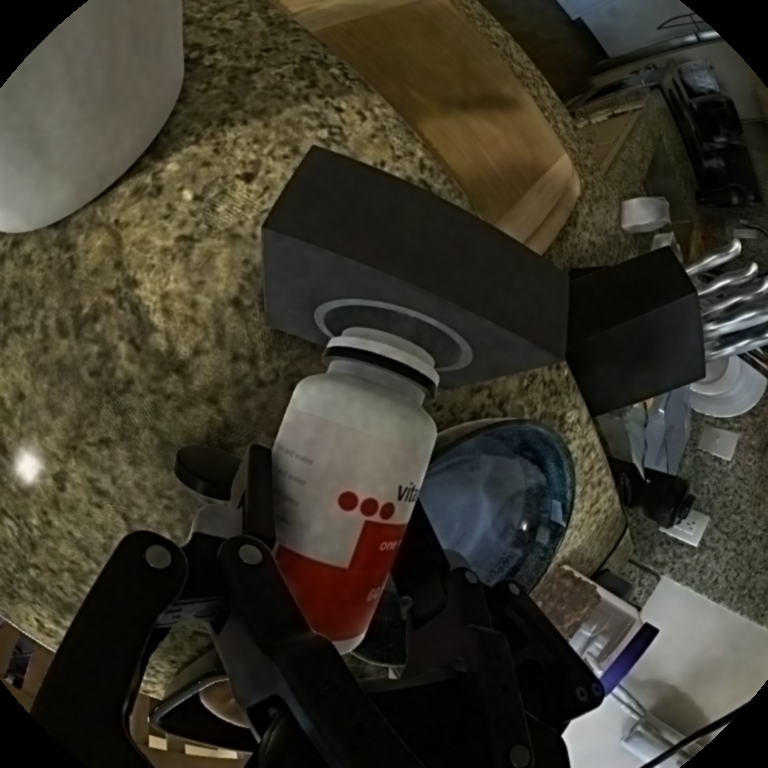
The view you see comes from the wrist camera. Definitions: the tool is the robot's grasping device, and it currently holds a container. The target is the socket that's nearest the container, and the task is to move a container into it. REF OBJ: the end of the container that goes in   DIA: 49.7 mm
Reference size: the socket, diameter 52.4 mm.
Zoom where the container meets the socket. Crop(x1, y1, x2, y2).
crop(180, 250, 610, 680)
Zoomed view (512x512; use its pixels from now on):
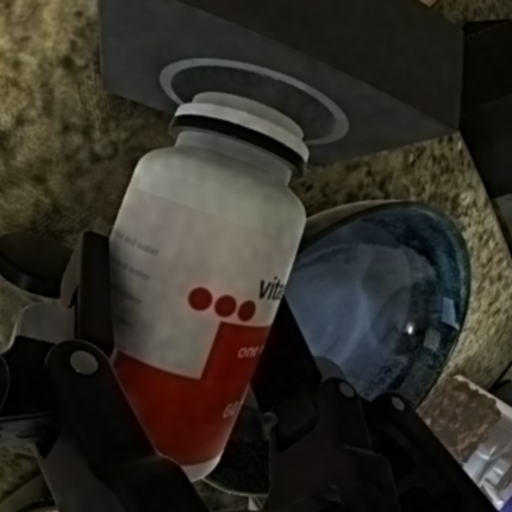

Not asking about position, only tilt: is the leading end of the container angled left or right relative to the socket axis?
right

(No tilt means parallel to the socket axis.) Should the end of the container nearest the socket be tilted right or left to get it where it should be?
left

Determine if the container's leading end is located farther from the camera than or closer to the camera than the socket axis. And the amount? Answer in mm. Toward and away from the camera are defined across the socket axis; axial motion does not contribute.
closer, 3.9 mm

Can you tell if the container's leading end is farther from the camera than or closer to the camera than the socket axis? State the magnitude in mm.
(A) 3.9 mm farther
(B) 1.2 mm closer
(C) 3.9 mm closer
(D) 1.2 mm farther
C
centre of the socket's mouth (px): [252, 108]
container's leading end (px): [247, 119]
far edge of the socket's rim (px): [245, 131]
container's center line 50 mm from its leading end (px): [190, 283]
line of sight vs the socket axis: 70°
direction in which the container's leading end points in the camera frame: [0.32, -0.93, 0.20]
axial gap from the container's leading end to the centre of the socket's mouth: 5.0 mm
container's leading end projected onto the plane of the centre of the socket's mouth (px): [252, 104]
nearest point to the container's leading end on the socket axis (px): [247, 123]
